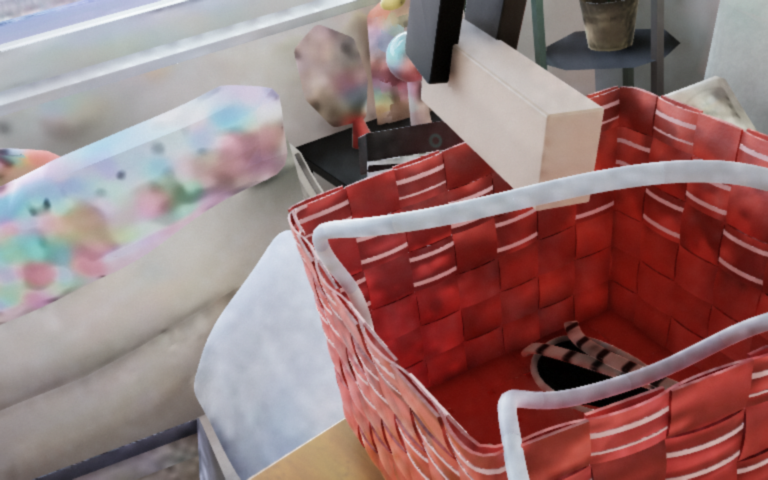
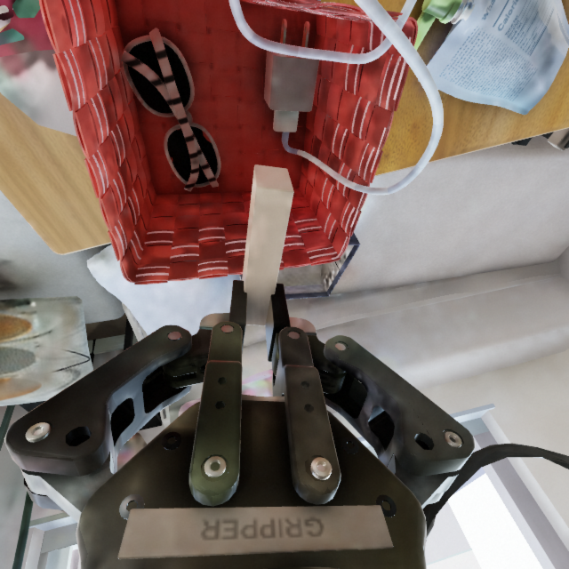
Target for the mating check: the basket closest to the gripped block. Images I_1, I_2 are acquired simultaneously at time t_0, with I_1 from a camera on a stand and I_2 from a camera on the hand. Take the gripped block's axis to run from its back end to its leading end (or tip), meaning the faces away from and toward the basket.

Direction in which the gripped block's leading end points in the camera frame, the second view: [-0.10, -0.63, 0.77]
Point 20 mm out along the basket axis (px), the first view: [573, 168]
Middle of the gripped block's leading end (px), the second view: [261, 239]
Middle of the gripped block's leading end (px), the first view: [494, 145]
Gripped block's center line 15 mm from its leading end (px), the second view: [262, 255]
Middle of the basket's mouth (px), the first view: [577, 237]
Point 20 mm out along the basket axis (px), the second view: [252, 188]
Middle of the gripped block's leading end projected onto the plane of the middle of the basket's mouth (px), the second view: [254, 218]
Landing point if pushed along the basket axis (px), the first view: [501, 204]
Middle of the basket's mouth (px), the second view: [245, 167]
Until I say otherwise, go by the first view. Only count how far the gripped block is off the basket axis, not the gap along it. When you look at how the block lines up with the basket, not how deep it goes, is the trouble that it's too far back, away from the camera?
Yes
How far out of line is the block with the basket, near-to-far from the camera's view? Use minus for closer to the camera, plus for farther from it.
+22.4 mm
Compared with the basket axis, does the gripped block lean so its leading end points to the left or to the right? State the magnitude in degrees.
Left, 10.4 deg
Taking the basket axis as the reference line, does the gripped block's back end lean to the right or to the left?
Right
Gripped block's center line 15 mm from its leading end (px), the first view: [499, 94]
